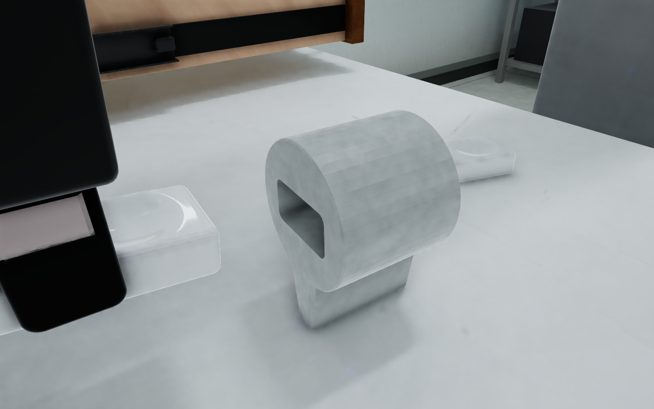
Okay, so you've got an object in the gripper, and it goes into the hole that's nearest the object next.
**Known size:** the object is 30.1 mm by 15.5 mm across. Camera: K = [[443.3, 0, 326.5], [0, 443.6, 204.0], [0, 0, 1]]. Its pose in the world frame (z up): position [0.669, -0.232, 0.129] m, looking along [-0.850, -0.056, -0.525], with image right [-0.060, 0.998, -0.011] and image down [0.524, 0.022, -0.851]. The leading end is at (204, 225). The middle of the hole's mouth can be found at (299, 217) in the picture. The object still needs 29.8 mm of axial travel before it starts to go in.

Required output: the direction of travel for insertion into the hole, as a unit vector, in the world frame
[-0.58, 0.81, 0.00]
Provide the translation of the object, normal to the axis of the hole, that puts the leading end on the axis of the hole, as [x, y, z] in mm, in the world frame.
[3.3, 2.4, -5.6]
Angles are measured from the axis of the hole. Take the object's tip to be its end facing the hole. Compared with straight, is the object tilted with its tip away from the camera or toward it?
It's tilted with its tip away from the camera.
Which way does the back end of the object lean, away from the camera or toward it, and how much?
Toward the camera, 5 degrees.
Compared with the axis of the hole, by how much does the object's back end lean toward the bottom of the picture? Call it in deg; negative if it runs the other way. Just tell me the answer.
-5
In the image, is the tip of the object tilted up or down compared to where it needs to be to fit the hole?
down
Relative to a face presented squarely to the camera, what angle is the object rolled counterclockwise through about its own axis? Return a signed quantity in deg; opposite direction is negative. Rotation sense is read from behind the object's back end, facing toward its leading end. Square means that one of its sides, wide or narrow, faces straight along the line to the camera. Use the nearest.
-35
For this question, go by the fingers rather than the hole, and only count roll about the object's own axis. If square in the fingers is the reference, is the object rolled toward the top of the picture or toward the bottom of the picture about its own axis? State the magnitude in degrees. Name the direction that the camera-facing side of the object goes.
down, 1°
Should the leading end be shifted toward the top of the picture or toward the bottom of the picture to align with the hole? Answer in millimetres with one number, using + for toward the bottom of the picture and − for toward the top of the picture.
6.9
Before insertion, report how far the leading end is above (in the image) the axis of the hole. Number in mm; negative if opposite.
6.9
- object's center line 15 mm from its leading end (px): (152, 237)
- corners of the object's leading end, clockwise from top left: (187, 182), (223, 230), (223, 272), (189, 221)
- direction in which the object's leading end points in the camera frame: [0.83, -0.20, 0.52]
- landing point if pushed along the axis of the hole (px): (292, 197)
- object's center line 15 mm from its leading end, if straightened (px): (153, 241)
